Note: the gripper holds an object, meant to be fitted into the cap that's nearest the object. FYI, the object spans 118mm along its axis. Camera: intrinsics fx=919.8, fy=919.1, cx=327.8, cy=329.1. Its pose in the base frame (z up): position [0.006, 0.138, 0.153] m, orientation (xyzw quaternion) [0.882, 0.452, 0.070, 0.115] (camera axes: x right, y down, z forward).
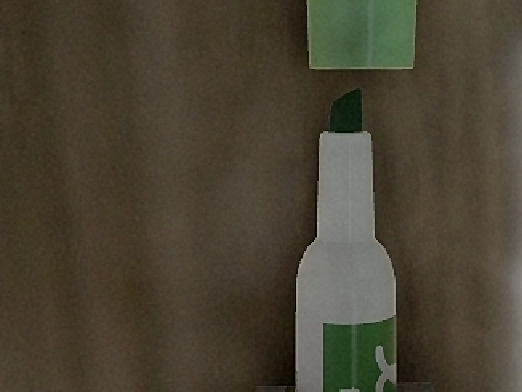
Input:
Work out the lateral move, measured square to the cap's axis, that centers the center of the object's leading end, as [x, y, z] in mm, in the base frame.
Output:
[0.9, 1.3, 0.3]
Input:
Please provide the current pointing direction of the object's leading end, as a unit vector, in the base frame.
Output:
[-0.82, 0.58, -0.01]
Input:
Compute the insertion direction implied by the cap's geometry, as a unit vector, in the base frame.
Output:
[-0.81, 0.58, -0.01]
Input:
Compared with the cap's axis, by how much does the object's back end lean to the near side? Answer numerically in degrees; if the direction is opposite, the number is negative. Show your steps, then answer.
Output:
If it were straight, the object would be seen about 90° from end-on
It's seen about 90° from end-on
Its back end leans 90 - 90 = 0°
So: 0
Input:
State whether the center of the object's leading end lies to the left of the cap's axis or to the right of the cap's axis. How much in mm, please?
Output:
Left, 1.6 mm
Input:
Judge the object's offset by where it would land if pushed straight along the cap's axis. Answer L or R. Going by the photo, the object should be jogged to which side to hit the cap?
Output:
R
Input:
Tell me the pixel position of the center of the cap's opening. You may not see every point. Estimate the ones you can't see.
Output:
(361,68)
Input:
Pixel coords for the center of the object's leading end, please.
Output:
(350,88)
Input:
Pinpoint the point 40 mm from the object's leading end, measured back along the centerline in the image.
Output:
(350,341)
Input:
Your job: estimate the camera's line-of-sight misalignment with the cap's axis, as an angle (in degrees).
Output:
89°
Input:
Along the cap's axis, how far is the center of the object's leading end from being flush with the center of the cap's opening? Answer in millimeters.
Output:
2.9 mm
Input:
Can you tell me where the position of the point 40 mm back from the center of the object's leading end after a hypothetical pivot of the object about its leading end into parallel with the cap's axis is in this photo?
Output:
(349,341)
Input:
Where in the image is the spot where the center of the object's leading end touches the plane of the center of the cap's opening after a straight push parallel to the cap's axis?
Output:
(351,68)
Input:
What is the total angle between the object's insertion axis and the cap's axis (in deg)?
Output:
1°
